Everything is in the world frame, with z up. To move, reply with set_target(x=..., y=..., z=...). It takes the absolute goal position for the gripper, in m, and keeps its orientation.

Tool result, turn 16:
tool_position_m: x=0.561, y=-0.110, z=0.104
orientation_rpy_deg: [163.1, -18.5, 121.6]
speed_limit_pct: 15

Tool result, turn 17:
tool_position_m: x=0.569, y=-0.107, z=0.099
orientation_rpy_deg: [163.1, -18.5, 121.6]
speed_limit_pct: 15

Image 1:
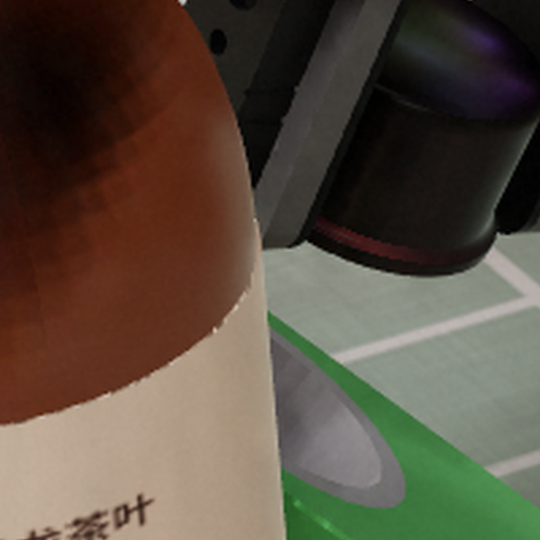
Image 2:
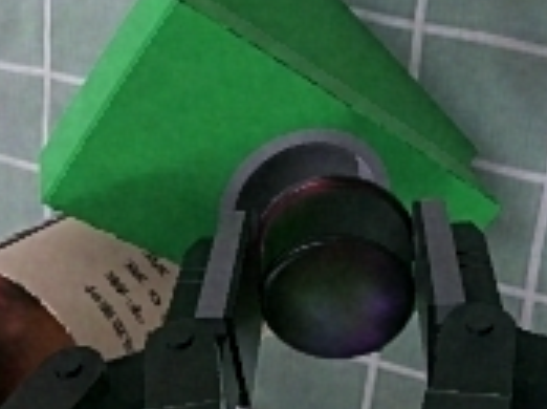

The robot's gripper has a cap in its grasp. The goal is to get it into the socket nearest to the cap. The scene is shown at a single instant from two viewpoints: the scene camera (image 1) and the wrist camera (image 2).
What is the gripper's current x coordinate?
0.569 m
